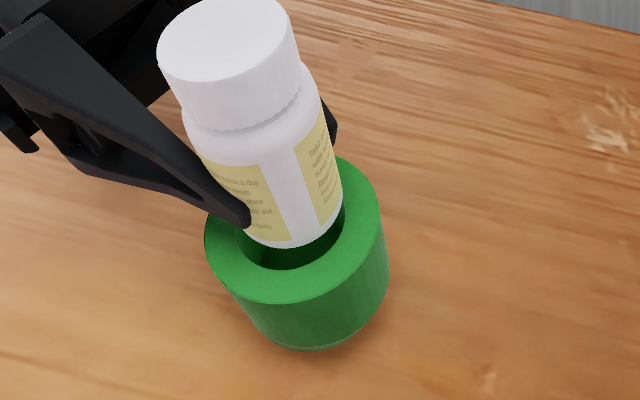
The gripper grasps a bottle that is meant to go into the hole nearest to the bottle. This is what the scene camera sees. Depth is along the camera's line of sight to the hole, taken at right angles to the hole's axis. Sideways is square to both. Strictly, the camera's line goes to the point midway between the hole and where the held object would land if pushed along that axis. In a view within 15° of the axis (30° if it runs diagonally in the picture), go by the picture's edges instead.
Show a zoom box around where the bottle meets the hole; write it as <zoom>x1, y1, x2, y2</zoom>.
<zoom>60, 0, 450, 390</zoom>
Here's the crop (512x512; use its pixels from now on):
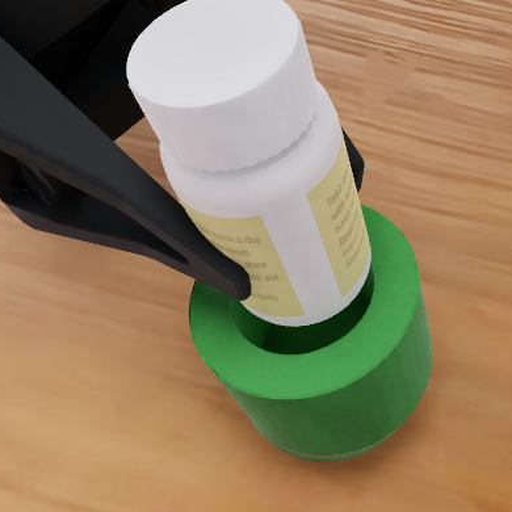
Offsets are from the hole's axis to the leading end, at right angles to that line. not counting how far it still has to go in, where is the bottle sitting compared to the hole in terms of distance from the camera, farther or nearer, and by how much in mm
farther, 4 mm
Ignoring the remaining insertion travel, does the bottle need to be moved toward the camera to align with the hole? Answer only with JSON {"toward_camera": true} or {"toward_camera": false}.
{"toward_camera": true}
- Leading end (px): (303, 269)
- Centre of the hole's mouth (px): (300, 287)
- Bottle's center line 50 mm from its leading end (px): (250, 140)
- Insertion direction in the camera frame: [0.19, 0.56, 0.80]
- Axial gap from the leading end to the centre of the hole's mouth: 1 mm
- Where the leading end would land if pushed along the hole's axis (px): (305, 272)
